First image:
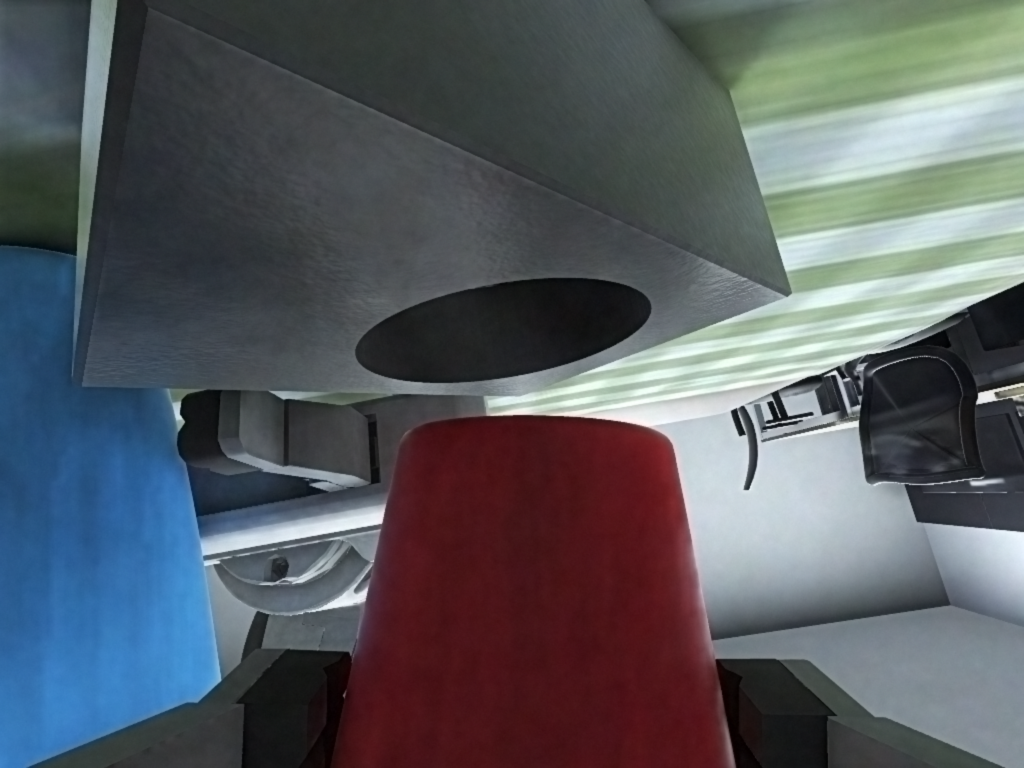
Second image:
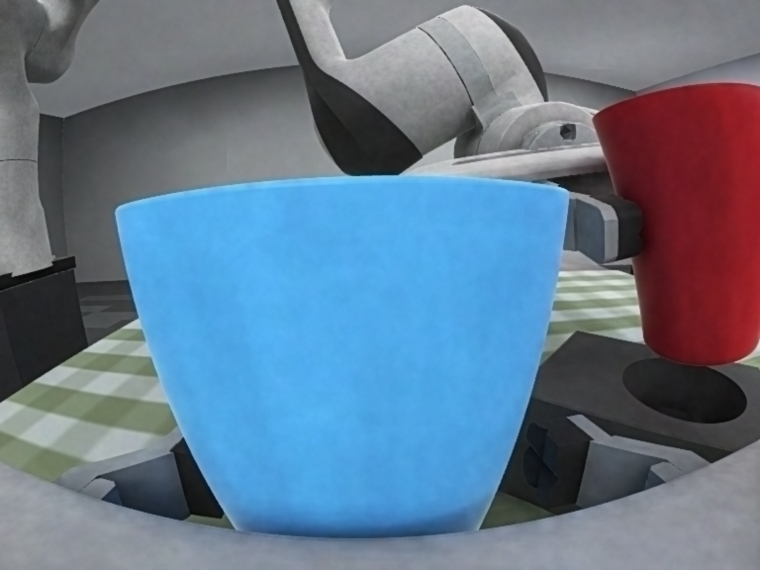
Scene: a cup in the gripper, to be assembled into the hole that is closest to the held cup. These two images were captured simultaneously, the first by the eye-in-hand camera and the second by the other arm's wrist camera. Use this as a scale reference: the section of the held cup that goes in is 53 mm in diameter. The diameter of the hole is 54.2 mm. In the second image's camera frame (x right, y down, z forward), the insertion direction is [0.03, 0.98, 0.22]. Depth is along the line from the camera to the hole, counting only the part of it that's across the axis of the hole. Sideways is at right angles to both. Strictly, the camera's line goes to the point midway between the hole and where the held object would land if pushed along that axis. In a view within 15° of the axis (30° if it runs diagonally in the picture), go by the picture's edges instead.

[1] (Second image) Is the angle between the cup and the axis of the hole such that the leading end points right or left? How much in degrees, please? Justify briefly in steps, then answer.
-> Leading end at (701, 339)
50 mm back along its center line: (697, 198)
If it were straight, that would be at (717, 199)
The difference has a component of 19.6 px left
At about 2.62 px/mm, that's 19.6 / 2.62 = 7.5 mm
Its tail end leans asin(7.5 / 50) = 9° that way, so its leading end points right
Final answer: right, 9°

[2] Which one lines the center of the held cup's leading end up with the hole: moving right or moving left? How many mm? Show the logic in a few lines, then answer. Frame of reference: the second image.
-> Leading end at (701, 339), hole at (685, 385)
Gap along the axis ≈ 18.4 mm
Pushed straight in, it lands at (689, 385)
Its miss has a component of 3.8 px right
Scale that way ≈ 2.35 px/mm
Offset = 3.8 / 2.35 = 1.6 mm
Final answer: left, 1.6 mm

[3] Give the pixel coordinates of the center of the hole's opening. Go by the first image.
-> (505, 343)

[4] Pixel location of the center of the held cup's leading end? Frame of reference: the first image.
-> (534, 438)

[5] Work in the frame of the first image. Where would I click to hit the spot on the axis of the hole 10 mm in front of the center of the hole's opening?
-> (514, 395)

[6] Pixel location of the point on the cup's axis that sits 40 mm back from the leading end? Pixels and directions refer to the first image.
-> (532, 687)

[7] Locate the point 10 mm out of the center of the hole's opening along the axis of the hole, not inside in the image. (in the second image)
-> (692, 361)

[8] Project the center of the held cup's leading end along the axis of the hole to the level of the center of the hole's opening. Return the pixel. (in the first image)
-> (518, 341)
